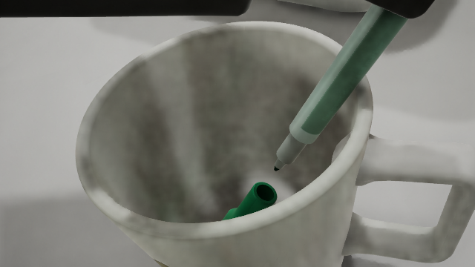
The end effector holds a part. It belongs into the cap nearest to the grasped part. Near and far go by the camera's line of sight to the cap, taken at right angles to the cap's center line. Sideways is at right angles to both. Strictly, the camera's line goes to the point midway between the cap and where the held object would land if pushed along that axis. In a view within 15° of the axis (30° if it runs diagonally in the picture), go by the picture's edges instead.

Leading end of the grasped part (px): (275, 170)
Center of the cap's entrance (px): (265, 192)
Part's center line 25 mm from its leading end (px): (307, 125)
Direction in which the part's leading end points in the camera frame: [-0.37, 0.65, 0.66]
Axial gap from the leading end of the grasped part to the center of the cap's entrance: 7.4 mm
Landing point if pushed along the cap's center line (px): (266, 181)
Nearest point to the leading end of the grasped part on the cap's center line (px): (273, 181)

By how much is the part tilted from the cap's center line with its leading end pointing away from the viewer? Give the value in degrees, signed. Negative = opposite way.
-1.1

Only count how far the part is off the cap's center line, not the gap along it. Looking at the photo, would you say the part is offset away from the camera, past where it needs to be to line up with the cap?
Yes

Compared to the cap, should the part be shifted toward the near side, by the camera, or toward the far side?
Toward the near side, 5.0 mm.
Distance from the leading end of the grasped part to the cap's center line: 5.3 mm
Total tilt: 1.1 degrees
